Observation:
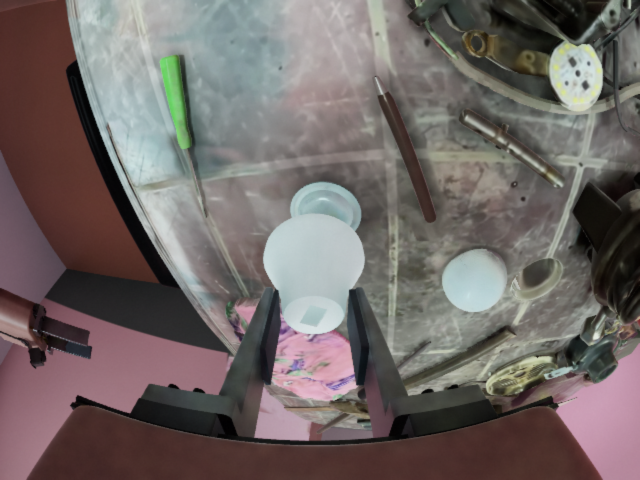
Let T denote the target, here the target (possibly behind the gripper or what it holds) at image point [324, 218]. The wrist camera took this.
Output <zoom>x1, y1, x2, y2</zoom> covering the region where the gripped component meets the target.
<zoom>210, 120, 430, 340</zoom>
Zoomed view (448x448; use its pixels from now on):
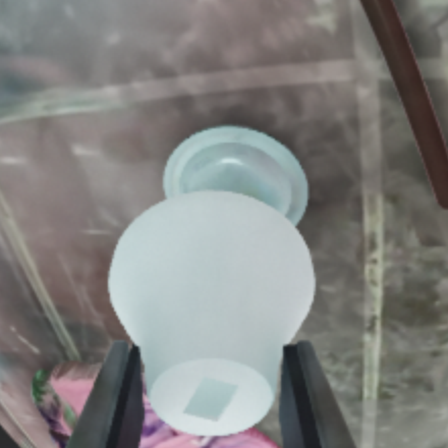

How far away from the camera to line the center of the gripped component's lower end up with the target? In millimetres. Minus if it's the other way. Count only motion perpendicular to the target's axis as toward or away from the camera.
-1

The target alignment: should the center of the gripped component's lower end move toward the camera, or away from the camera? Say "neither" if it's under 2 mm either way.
neither

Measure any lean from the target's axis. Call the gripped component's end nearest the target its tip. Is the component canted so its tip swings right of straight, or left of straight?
Left

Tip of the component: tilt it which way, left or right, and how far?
8.4° to the right

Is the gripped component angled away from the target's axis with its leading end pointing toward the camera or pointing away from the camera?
away

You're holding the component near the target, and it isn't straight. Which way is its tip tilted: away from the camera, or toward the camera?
away
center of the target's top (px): (232,200)
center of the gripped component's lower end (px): (211,275)
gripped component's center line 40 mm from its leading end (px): (211,377)
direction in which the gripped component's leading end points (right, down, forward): [-0.01, -0.57, 0.82]
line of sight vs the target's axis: 36.5°
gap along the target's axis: 37 mm
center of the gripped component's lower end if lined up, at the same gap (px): (214,273)
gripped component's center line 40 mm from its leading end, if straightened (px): (183,386)
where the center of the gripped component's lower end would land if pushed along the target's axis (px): (230,202)
